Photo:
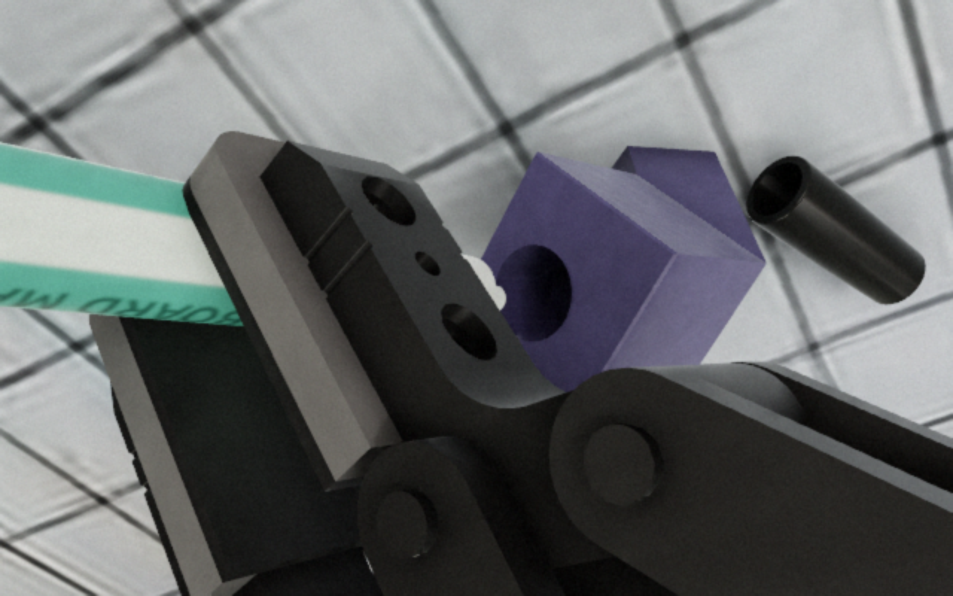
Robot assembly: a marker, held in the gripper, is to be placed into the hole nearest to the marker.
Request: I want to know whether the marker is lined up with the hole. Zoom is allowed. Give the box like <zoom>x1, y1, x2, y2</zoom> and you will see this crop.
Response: <zoom>430, 200, 630, 400</zoom>
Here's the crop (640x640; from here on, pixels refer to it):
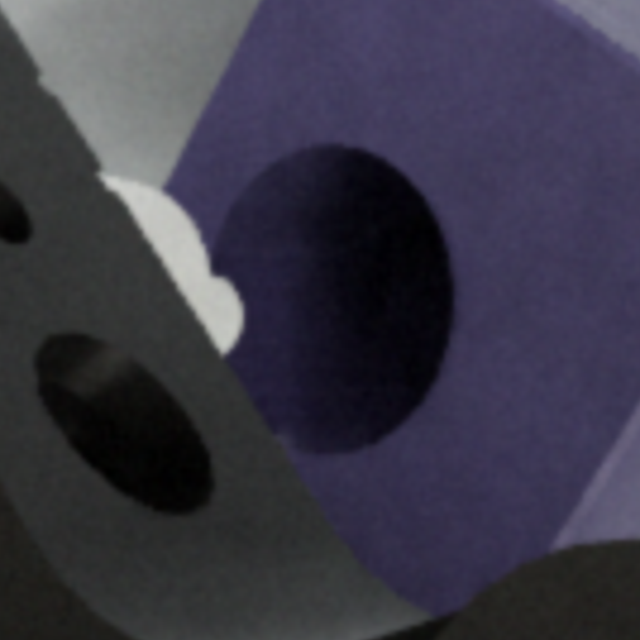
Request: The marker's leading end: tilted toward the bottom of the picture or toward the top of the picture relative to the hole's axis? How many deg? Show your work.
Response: Leading end at (234, 322)
10 mm back along its center line: (100, 302)
If it were straight, that would be at (95, 319)
The difference has a component of 17.1 px toward the top of the picture
At about 22.13 px/mm, that's 17.1 / 22.13 = 0.8 mm
Its back end leans asin(0.8 / 10) = 5° that way, so its leading end points toward the bottom of the picture
=> Down, 5°
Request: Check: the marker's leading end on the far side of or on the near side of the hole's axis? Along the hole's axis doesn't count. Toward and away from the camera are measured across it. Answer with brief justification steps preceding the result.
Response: Leading end at (234, 322), hole at (325, 299)
Gap along the axis ≈ 11.8 mm
Pushed straight in, it lands at (380, 325)
Its miss has a component of 55.8 px to the near side
Scale that way ≈ 15.66 px/mm
Offset = 55.8 / 15.66 = 3.6 mm
=> Near side
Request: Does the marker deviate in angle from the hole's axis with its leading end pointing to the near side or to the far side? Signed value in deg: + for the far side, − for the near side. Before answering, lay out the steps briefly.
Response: If it were straight, the marker would be seen about 39° from end-on
It's seen about 38° from end-on
Its back end leans 39 - 38 = 1° to the near side, so its leading end points to the far side
=> 1
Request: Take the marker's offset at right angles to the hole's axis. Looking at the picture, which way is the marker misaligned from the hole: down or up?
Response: Down
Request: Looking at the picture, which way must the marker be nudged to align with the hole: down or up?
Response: Up
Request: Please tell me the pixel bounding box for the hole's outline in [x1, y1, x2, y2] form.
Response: [205, 145, 453, 455]
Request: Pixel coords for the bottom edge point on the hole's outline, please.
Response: (320, 455)
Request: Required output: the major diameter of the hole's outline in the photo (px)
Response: 311 px
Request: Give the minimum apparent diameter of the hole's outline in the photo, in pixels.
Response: 247 px
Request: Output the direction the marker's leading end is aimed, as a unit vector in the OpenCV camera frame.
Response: [0.63, 0.09, 0.77]
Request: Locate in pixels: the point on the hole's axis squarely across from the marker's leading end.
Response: (178, 295)
